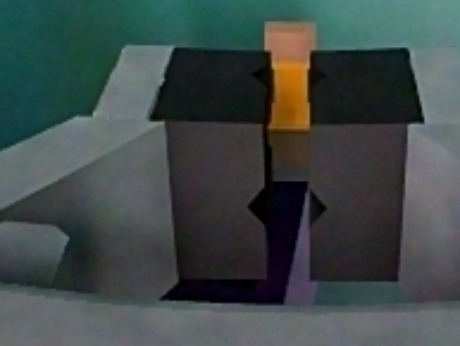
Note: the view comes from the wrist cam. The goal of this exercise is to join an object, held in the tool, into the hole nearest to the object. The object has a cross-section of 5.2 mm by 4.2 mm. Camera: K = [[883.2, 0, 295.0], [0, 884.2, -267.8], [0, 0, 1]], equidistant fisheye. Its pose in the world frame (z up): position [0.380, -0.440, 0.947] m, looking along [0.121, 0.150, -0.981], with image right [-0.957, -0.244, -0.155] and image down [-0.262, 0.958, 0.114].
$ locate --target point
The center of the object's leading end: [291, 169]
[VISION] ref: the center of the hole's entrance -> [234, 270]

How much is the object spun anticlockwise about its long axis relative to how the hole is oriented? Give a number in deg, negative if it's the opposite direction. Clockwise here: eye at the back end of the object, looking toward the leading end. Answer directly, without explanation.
8
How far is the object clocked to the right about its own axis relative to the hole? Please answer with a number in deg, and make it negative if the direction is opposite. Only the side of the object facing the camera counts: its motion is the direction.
8
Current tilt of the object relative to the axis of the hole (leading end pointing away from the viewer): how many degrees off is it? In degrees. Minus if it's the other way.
-13
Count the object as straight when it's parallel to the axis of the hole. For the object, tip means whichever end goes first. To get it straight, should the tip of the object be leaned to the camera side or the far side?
Lean it 13° to the far side.
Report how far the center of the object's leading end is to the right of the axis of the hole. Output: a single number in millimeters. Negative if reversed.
7
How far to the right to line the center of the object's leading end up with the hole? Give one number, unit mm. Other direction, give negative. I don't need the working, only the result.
-7
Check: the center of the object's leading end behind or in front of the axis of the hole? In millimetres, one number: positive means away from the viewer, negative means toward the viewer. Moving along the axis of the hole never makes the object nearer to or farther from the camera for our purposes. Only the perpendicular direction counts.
2
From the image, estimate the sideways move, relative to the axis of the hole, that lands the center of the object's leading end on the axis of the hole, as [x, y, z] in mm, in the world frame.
[5.9, 2.5, 3.8]
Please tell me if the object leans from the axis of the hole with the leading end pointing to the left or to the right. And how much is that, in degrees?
left, 2°
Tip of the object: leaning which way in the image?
Left
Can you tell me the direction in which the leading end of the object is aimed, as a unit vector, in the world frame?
[-0.24, 0.97, -0.06]
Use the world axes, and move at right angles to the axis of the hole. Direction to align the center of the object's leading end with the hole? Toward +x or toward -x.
+x
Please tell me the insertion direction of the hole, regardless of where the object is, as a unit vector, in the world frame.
[-0.21, 0.93, -0.29]
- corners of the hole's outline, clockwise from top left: [214, 249], [263, 257], [255, 290], [205, 282]
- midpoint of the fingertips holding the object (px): [291, 102]
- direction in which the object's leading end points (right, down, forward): [0.01, 0.98, 0.18]
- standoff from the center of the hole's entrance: 16 mm
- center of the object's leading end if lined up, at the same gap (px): [224, 190]
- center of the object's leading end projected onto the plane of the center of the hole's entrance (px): [294, 250]
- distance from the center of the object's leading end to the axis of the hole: 7 mm
